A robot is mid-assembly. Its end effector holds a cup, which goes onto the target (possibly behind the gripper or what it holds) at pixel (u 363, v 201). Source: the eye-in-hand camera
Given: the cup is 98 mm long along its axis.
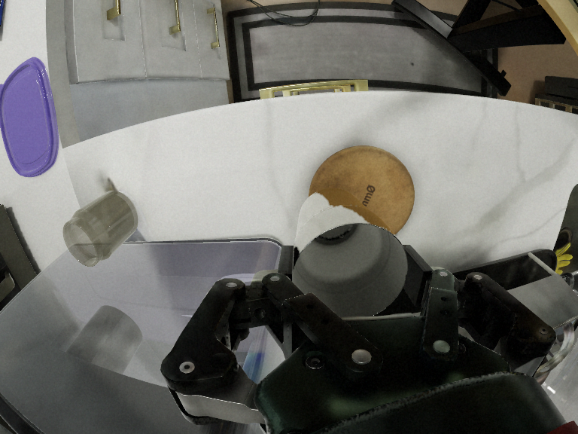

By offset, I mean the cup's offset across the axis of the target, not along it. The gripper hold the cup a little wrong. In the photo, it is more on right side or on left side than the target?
Left side
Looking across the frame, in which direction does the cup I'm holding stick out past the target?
To the left.
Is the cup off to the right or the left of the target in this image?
The left
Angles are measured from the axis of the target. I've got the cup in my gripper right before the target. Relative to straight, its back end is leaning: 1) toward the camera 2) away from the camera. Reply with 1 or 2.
1
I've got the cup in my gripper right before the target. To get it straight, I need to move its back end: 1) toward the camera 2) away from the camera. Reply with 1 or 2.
2
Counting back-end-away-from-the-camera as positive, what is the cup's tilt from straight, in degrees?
-4 degrees
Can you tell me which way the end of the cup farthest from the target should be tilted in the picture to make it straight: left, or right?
Left
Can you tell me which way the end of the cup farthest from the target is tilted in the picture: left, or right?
Right
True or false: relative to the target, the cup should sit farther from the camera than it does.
False
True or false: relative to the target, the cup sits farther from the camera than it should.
True
